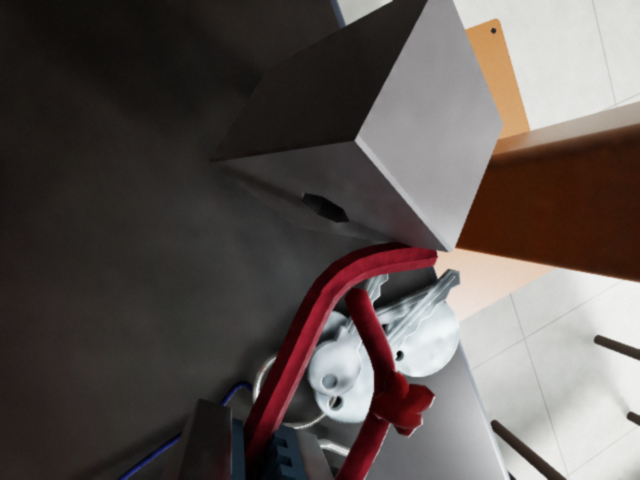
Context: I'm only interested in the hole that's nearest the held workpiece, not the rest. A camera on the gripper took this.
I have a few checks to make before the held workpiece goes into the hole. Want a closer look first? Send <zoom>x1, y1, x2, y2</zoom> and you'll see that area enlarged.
<zoom>180, 160, 490, 470</zoom>
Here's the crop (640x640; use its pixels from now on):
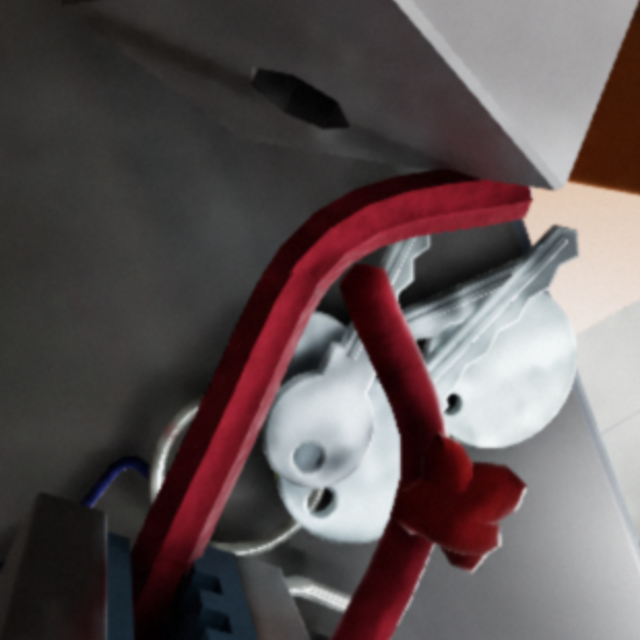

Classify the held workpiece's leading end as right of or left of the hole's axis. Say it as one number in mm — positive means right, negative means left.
7

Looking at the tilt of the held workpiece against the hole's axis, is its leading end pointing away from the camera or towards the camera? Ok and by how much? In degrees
5° towards

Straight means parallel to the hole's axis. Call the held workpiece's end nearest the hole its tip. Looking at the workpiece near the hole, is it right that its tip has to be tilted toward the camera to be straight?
No

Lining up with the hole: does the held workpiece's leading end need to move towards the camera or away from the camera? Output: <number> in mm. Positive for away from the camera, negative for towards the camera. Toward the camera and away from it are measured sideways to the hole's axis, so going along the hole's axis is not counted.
1

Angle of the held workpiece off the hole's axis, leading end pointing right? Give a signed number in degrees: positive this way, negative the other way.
-1
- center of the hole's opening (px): (298, 100)
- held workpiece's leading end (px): (308, 247)
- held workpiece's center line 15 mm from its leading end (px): (230, 412)
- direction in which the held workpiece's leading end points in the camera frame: [0.43, -0.89, 0.14]
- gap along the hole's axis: 12 mm
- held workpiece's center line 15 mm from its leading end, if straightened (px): (227, 414)
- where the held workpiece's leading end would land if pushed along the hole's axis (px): (365, 130)
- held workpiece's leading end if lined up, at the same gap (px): (239, 213)
